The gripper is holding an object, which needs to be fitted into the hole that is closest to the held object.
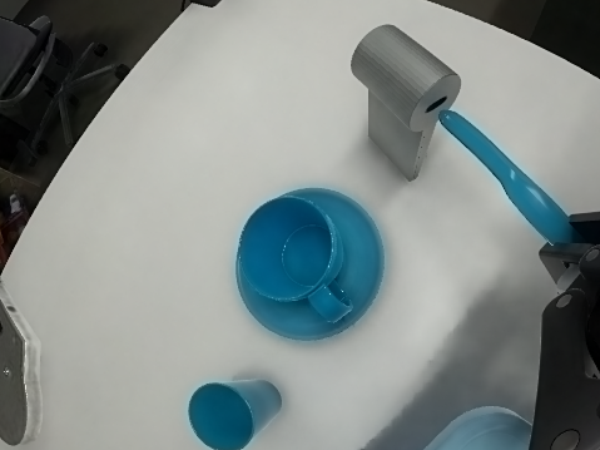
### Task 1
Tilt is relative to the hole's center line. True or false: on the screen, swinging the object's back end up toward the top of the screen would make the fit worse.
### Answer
True

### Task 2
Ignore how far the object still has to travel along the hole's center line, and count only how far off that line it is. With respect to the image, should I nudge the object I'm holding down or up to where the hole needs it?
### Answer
up

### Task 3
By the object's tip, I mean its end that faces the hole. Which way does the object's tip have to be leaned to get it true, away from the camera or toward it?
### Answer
Toward
